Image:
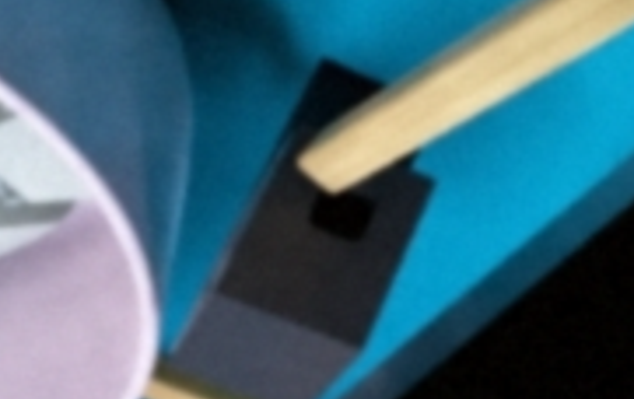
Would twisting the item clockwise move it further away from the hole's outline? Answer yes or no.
Yes

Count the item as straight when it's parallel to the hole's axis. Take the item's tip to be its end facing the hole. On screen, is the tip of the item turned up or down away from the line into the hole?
up

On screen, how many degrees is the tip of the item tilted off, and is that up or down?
12°, up

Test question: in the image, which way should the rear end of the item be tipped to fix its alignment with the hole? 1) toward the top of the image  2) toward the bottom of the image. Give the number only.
1

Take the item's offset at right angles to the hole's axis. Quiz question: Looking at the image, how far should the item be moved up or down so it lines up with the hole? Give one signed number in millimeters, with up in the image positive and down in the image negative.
-4.6 mm

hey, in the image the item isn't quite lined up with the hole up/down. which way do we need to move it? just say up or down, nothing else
down

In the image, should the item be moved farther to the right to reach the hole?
Yes

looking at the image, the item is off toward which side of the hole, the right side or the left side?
the left side
